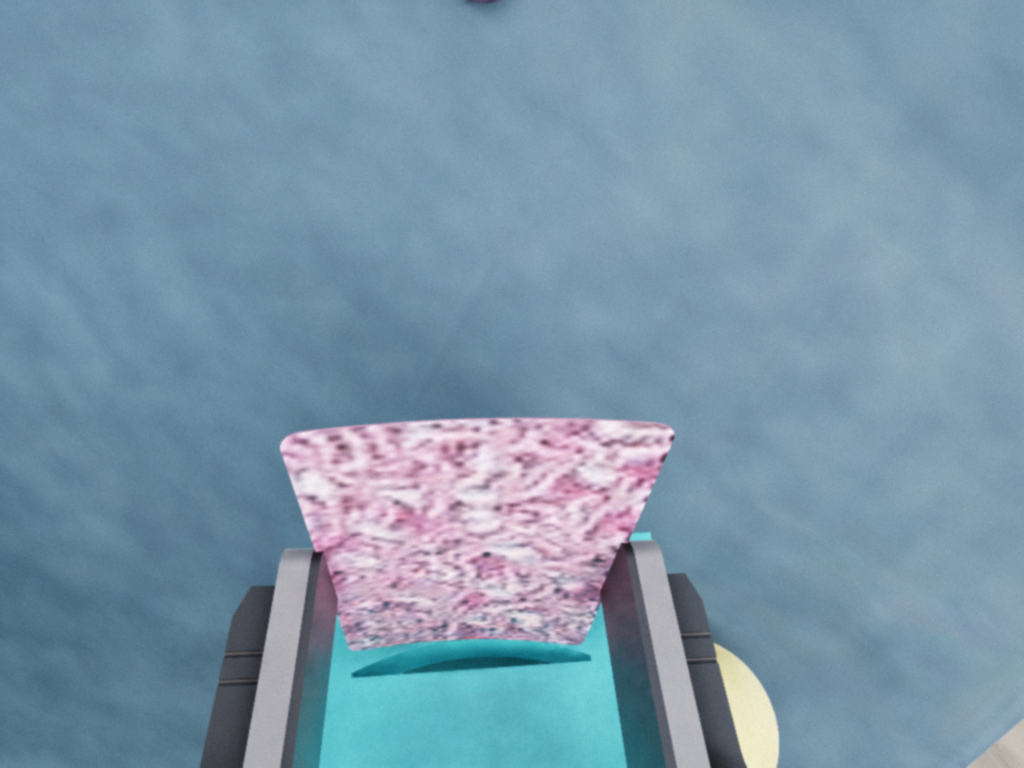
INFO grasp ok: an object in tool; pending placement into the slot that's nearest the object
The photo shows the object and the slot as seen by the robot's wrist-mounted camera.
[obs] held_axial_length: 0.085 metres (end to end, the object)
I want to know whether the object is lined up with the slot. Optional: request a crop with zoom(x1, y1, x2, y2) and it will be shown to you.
zoom(330, 360, 720, 750)
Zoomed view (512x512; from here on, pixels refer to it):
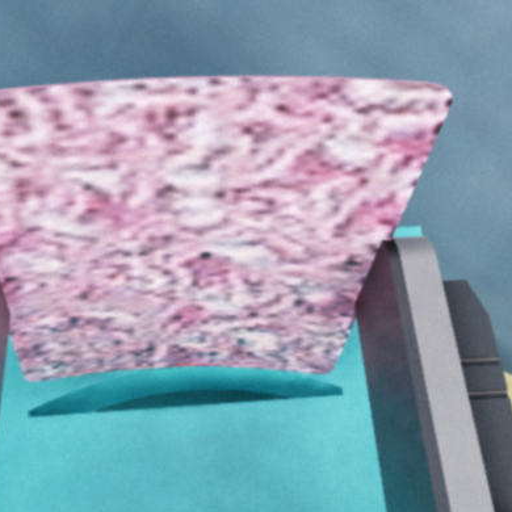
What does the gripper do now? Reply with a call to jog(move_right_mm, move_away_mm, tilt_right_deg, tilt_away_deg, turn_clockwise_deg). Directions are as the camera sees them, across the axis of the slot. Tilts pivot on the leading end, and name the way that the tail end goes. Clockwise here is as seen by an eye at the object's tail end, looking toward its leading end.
jog(0.1, 0.4, -6, 1, 0)
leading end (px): (181, 372)
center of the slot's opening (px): (185, 386)
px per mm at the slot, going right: 5.3
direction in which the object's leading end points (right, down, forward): [-0.08, 0.67, 0.74]
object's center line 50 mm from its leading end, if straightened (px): (149, 246)
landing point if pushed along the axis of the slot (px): (185, 388)
